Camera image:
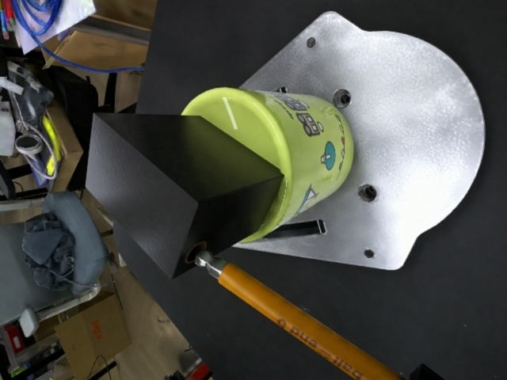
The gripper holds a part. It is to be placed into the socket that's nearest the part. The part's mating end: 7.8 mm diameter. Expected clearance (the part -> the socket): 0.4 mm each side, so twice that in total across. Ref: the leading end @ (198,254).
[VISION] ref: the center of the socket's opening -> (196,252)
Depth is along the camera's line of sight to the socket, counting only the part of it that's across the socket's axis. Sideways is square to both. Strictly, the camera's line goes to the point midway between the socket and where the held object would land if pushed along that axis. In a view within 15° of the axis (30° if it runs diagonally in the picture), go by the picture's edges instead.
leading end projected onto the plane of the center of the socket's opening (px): (195,250)
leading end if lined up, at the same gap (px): (200,255)
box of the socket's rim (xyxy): [187, 243, 205, 261]
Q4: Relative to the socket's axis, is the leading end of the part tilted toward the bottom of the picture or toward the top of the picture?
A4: down
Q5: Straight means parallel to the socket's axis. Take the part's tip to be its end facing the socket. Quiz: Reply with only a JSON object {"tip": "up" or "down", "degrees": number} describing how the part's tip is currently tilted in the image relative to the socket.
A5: {"tip": "down", "degrees": 9}
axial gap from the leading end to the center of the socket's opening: 2.0 mm
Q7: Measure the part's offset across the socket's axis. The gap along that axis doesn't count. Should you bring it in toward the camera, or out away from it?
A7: Out away from it
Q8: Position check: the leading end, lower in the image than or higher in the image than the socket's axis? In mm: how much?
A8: 0.1 mm higher
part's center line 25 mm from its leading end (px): (257,294)
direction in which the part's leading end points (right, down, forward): [-0.83, -0.46, 0.31]
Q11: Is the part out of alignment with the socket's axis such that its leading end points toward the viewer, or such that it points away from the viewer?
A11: toward
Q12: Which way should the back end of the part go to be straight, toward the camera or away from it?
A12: Toward the camera, by 2°.
